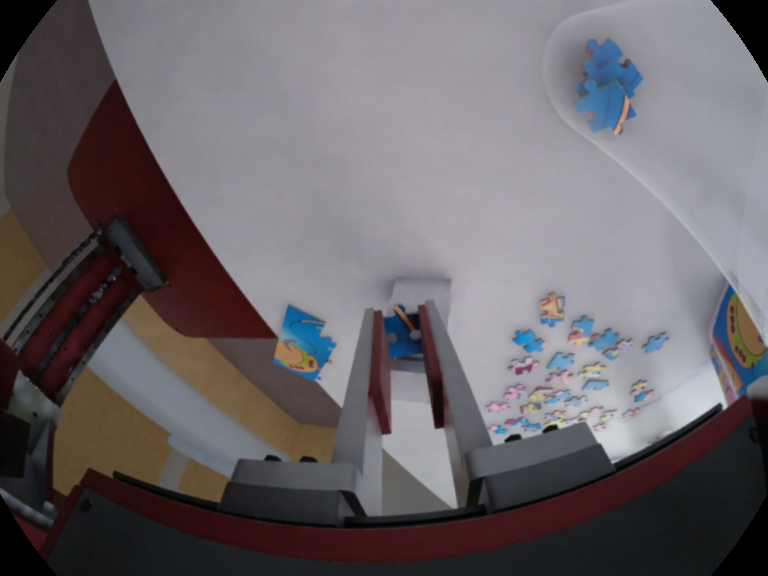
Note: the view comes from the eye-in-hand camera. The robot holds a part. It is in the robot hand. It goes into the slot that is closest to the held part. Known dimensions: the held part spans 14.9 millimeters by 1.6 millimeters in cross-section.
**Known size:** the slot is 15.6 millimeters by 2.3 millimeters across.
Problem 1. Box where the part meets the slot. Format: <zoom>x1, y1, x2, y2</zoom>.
<zoom>360, 280, 460, 380</zoom>
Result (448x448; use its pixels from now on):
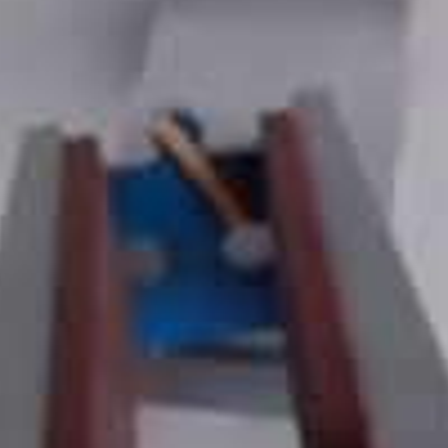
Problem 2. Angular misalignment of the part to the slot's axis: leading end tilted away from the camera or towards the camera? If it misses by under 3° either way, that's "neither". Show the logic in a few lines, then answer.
If it were straight, the part would be seen about 35° from end-on
It's seen about 49° from end-on
Its rear end leans 49 - 35 = 14° away from the camera, so its leading end points towards the camera
Answer: towards
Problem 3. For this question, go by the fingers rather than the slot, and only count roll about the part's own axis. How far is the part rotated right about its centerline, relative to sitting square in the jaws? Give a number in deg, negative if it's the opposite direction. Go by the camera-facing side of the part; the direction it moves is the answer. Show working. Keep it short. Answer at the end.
Across its leading end, its midline runs from [127, 344] to [287, 323]
Square in the fingers, that would run from [127, 344] to [287, 323]
So it's rolled about 0°
Answer: 0
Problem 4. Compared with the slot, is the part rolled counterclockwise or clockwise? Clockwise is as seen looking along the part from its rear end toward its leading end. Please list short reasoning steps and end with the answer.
Across its leading end, its midline runs from [127, 344] to [287, 323]
Matched to the slot, that would run from [130, 331] to [286, 337]
So it's rolled about 15° counterclockwise
Answer: counterclockwise
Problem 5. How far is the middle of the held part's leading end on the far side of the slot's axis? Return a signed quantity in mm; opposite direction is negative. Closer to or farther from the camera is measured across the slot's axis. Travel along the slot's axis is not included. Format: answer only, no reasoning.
-0.1
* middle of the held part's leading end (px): [207, 334]
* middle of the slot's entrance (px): [234, 353]
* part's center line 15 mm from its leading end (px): [188, 204]
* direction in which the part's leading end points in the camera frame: [0.15, 0.88, 0.46]
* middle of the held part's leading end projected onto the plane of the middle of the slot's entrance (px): [210, 356]
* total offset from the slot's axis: 2.3 mm
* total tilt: 14°
